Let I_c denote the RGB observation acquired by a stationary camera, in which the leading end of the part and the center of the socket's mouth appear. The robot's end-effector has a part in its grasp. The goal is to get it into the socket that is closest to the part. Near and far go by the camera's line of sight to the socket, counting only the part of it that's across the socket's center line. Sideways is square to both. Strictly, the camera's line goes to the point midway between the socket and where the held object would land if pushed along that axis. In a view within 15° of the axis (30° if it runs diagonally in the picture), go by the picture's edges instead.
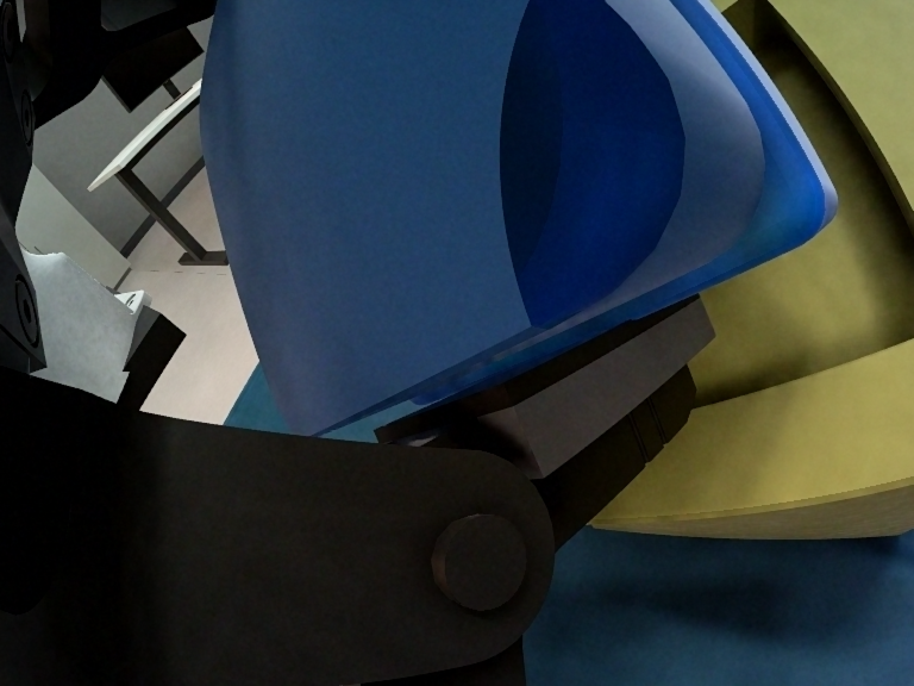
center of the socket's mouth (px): (685, 201)
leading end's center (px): (577, 130)
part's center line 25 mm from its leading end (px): (468, 119)
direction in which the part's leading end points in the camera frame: [0.76, -0.27, 0.59]
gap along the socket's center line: 14.9 mm
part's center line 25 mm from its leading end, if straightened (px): (451, 64)
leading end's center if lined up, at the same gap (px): (631, 163)
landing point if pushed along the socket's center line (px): (632, 165)
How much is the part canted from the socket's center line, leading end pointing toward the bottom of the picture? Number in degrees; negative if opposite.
-13
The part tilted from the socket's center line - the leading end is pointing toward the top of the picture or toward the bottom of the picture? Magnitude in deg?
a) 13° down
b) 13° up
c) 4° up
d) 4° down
b
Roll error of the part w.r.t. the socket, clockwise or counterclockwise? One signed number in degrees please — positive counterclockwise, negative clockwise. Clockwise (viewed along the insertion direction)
0
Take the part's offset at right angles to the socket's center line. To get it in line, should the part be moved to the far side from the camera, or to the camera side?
To the camera side, 15.5 mm.
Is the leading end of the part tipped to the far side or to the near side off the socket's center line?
far side
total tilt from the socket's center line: 26°
